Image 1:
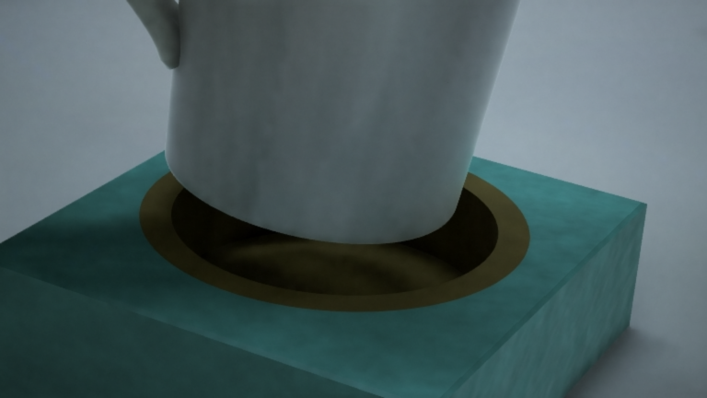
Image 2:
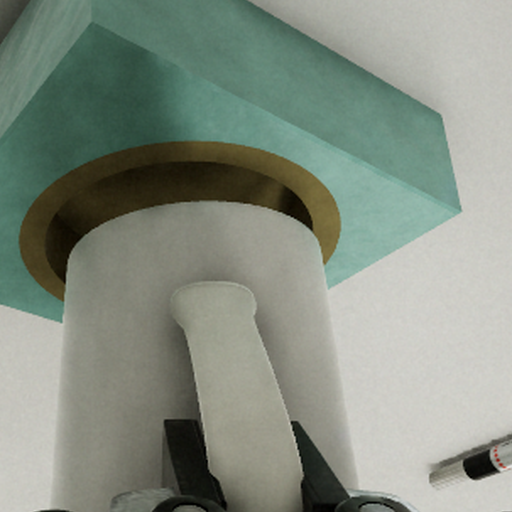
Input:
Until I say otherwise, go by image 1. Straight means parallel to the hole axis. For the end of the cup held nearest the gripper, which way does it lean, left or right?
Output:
right

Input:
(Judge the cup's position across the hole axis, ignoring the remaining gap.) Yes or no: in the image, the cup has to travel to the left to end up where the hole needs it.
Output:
No

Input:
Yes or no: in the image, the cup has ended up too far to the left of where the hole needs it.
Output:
Yes

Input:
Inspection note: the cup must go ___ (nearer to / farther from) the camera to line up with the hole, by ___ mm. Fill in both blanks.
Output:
Nearer to, 2.8 mm

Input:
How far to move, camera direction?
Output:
2.8 mm toward the camera.

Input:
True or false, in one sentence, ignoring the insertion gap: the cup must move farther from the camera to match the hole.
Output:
False, it must not move farther from the camera.
